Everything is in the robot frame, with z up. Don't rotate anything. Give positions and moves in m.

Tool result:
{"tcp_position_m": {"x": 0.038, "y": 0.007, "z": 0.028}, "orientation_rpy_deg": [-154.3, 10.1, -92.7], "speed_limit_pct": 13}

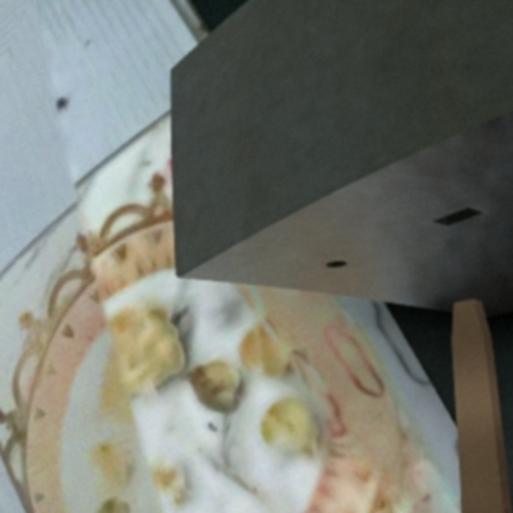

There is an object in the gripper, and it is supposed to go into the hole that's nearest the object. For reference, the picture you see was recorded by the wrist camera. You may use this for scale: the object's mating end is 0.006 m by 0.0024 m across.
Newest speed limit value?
13%
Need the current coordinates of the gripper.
{"x": 0.038, "y": 0.007, "z": 0.028}
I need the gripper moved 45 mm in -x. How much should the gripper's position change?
{"x": -0.045, "y": 0.000, "z": 0.000}
